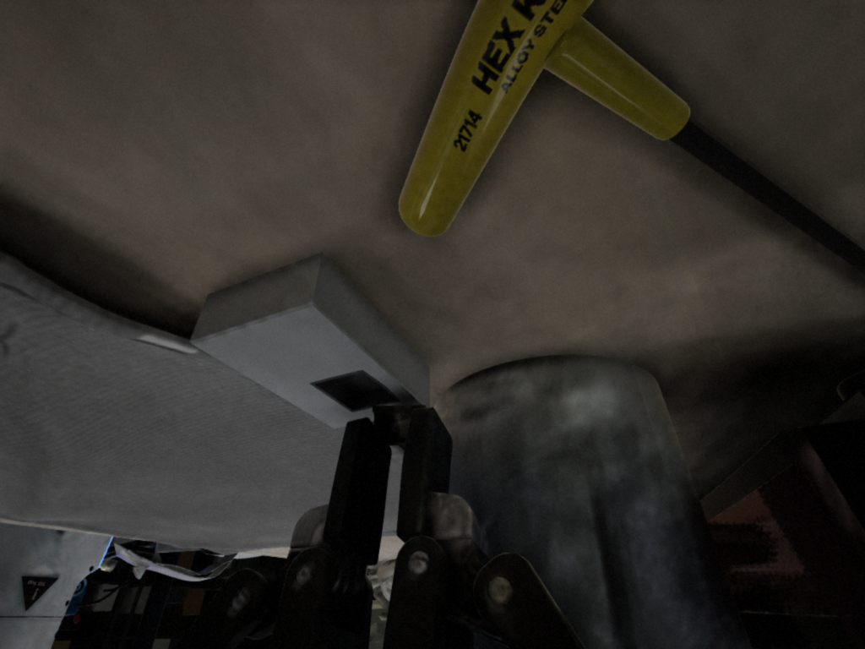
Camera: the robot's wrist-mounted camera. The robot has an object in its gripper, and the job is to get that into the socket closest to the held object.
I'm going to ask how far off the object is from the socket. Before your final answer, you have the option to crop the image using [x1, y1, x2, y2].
[230, 230, 540, 540]
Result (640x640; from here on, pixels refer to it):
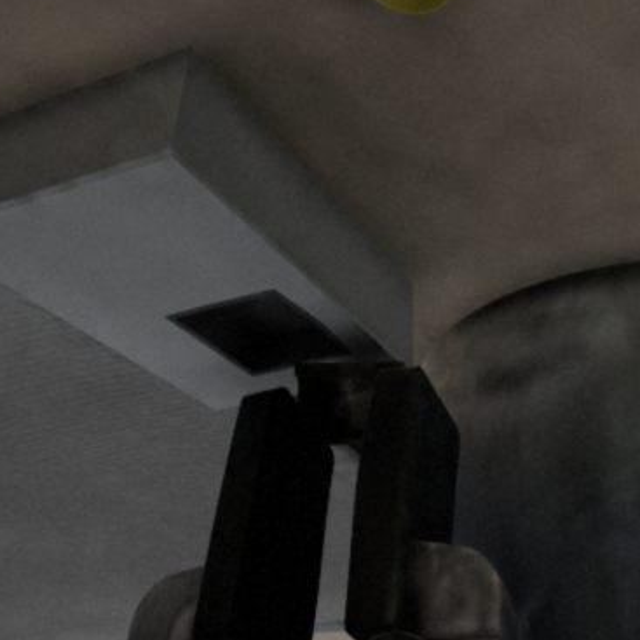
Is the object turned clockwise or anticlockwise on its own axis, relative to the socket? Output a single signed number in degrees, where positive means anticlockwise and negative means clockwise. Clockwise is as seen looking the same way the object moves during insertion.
-19
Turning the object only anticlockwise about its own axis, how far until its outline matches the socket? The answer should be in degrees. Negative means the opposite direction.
19
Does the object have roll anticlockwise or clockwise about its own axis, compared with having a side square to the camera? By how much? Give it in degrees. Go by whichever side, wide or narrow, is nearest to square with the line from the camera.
anticlockwise, 9°
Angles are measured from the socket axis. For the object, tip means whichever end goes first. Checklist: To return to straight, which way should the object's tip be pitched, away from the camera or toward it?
The tip should be pitched 9° away from the camera.
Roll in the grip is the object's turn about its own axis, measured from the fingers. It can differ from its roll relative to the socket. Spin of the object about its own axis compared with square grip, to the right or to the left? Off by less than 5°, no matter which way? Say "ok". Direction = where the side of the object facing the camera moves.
right
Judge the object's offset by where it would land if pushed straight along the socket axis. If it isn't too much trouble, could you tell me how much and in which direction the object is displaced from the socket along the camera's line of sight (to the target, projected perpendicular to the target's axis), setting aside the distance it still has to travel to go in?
2 mm away from the camera
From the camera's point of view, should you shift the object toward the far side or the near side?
The near side
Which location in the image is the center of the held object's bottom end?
[361, 379]
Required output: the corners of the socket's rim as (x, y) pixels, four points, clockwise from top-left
[174, 318], [277, 292], [348, 352], [253, 372]
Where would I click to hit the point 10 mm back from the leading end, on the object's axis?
[359, 442]
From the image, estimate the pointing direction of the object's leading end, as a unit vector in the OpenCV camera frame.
[0.01, -0.89, 0.45]
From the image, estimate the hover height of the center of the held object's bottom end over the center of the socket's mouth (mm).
6 mm
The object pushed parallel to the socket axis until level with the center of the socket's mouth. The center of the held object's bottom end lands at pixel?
[362, 346]
